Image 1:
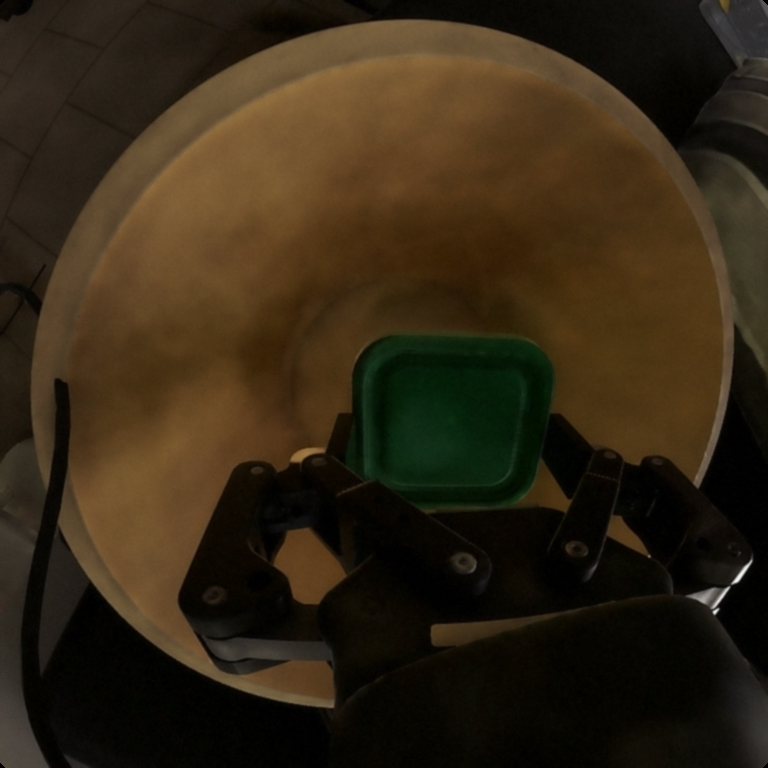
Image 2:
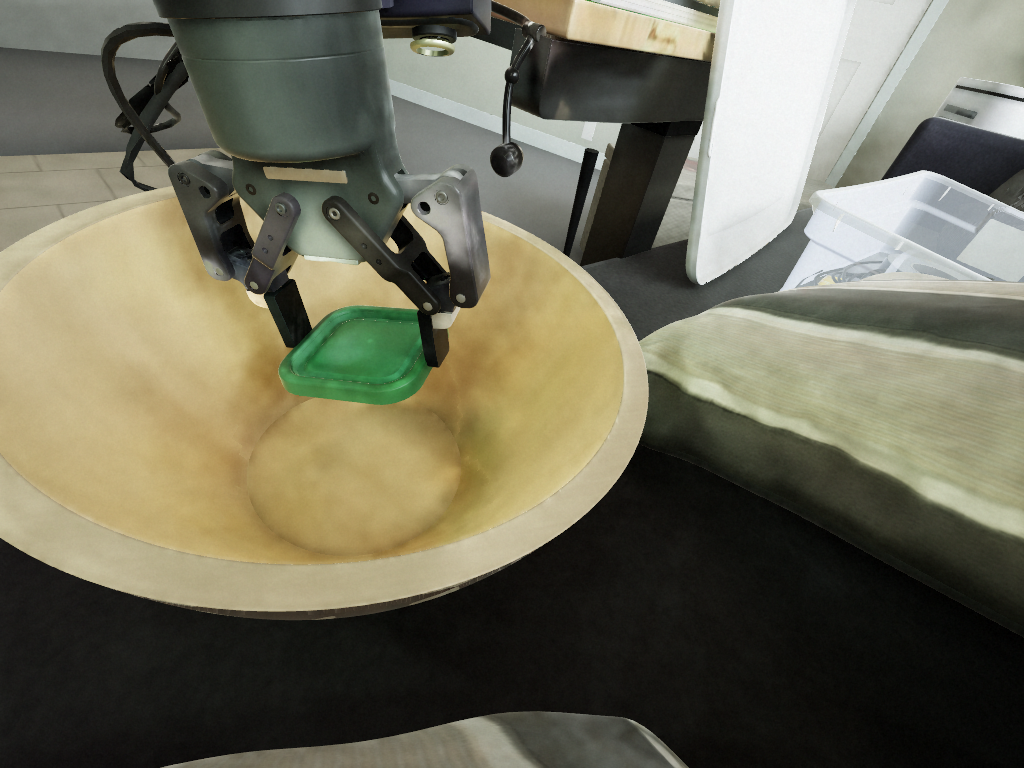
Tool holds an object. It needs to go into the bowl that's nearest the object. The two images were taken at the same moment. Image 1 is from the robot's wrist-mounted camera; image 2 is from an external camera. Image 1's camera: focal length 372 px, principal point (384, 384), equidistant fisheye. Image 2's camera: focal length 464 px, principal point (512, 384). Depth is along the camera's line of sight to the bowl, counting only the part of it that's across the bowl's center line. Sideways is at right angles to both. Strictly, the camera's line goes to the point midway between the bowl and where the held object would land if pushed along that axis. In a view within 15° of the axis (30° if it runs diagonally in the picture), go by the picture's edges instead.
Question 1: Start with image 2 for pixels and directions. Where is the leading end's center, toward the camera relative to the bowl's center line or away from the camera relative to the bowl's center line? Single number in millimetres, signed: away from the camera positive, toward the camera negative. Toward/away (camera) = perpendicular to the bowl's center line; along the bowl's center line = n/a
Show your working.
Image 2: leading end at (370, 355), bowl at (364, 383)
Image 1: leading end at (450, 424), bowl at (445, 441)
Let g be the gap along the axis, d the offset away from image 2's camera, and s the offset to the right in image 2
s ≈ 3.9 mm
In image 2 it looks 17.1 mm out along the axis: 0.75 g + 0.66 d - 0.01 s = 17.1
In image 1 it looks -4.6 mm out along the axis: 0.53 g - 0.83 d + 0.14 s = -4.6
Solving: g = 11.1 mm, d = 13.3 mm
Answer: 13.3
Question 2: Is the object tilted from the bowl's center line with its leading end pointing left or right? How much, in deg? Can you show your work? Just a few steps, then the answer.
Leading end at (370, 355)
10 mm back along its center line: (366, 341)
If it were straight, that would be at (370, 341)
The difference has a component of 3.9 px left
At about 1.76 px/mm, that's 3.9 / 1.76 = 2.2 mm
Its tail end leans asin(2.2 / 10) = 13° that way, so its leading end points right
Answer: 13 degrees right
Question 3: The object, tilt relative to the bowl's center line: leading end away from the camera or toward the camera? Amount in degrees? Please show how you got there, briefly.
If it were straight, the object would be seen about 52° from end-on
It's seen about 56° from end-on
Its tail end leans 56 - 52 = 4° away from the camera, so its leading end points toward the camera
Answer: 4 degrees toward
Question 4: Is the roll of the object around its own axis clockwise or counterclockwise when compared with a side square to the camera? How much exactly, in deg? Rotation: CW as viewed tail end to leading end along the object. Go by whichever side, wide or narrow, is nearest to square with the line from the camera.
35 degrees clockwise
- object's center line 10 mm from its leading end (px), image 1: (453, 434)
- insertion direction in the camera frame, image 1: [-0.17, -0.29, 0.94]
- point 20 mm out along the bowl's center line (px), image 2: (363, 357)
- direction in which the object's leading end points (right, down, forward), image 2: [0.05, 0.76, 0.64]
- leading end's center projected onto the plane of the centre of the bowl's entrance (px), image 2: (370, 369)
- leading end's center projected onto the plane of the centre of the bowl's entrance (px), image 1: (442, 415)
